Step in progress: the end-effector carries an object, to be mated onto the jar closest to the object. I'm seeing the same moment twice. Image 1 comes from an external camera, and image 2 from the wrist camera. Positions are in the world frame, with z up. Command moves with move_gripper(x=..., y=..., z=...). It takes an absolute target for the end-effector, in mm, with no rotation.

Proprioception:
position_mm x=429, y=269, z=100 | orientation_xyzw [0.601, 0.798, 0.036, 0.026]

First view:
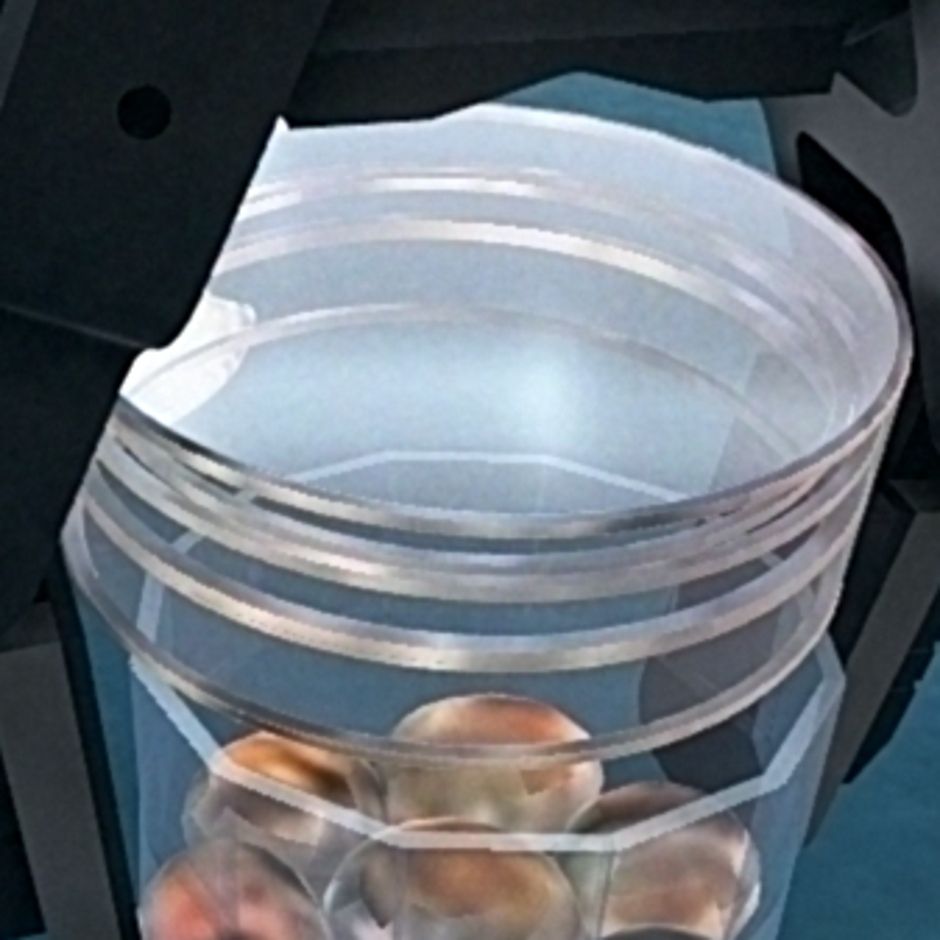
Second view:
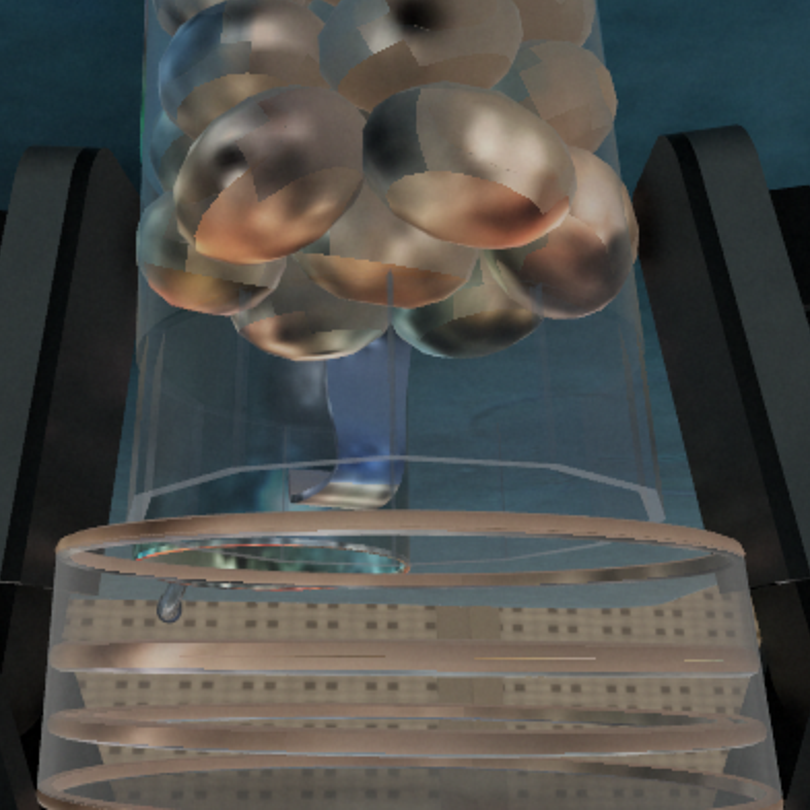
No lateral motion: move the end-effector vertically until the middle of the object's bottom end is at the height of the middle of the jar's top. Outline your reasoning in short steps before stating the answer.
Now at x=429, y=269, z=100
Move by x=0, y=0, z=-4
x: 429 + 0 = 429
y: 269 + 0 = 269
z: 100 - 4 = 96
So: move_gripper(x=429, y=269, z=96)
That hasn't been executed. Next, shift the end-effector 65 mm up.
move_gripper(x=429, y=269, z=165)
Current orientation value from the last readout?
[0.601, 0.798, 0.036, 0.026]
